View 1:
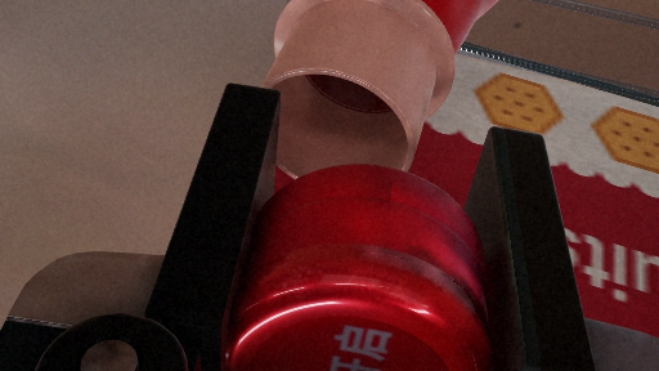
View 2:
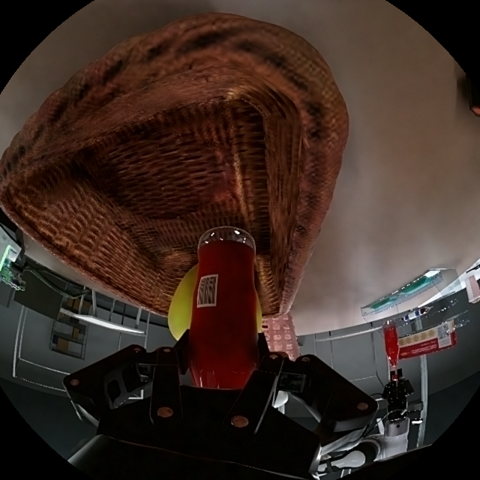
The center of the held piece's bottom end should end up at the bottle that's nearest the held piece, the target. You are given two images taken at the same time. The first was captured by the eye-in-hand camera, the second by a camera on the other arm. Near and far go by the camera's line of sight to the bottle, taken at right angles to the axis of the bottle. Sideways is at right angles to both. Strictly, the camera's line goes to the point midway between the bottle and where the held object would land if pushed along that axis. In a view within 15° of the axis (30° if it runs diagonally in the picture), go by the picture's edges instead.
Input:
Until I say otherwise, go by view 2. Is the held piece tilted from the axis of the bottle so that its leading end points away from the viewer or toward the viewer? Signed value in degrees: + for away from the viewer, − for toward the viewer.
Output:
15
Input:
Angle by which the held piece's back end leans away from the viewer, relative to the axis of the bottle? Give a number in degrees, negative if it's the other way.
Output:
-15
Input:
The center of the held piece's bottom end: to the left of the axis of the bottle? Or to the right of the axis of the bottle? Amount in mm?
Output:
right, 7 mm
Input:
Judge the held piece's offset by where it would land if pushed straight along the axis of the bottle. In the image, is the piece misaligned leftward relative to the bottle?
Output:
No
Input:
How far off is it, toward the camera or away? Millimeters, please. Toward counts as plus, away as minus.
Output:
+6 mm
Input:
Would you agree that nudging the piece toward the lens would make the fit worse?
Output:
Yes
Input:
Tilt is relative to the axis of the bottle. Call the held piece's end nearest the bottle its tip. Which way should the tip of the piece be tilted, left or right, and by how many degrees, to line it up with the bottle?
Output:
Left, 3 degrees
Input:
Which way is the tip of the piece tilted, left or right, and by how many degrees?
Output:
Right, 3 degrees
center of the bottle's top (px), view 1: (330, 138)
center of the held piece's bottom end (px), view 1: (364, 258)
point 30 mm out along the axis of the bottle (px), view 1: (259, 319)
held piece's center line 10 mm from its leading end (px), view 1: (357, 319)
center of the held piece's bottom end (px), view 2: (396, 374)
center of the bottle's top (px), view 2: (394, 369)
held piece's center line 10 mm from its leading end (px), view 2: (396, 377)
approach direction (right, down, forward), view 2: [0.01, -0.84, 0.55]
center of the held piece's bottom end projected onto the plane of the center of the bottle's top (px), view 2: (395, 369)
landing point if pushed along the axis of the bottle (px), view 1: (396, 152)
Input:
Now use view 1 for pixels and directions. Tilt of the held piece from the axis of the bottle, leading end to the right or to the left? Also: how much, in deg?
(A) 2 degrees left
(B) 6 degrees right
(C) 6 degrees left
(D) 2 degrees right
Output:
C
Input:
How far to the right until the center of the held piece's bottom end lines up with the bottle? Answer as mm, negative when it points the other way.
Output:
-9
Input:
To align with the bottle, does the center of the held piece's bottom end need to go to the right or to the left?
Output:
left
